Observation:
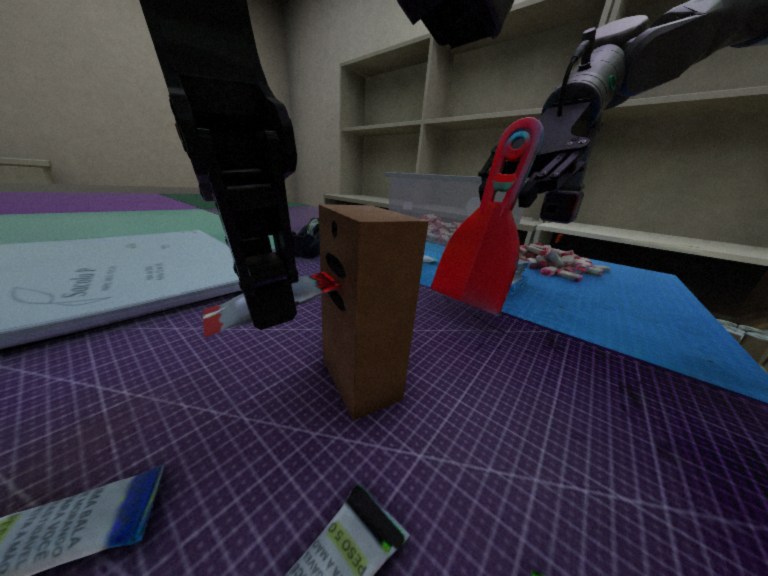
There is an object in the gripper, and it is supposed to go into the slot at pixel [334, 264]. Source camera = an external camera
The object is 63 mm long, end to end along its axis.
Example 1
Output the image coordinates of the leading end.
x=332, y=278

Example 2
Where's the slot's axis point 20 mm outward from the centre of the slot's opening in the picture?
x=297, y=268

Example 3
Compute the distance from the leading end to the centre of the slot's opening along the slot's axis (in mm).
1.3

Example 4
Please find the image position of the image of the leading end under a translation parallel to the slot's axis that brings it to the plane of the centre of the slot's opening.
x=334, y=278

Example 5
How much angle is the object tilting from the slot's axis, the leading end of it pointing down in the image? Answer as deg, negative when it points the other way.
-12

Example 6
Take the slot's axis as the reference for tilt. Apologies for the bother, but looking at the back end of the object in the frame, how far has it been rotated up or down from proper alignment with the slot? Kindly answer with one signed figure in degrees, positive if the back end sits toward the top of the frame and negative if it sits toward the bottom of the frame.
-12°

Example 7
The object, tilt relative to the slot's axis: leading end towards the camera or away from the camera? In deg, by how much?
0°
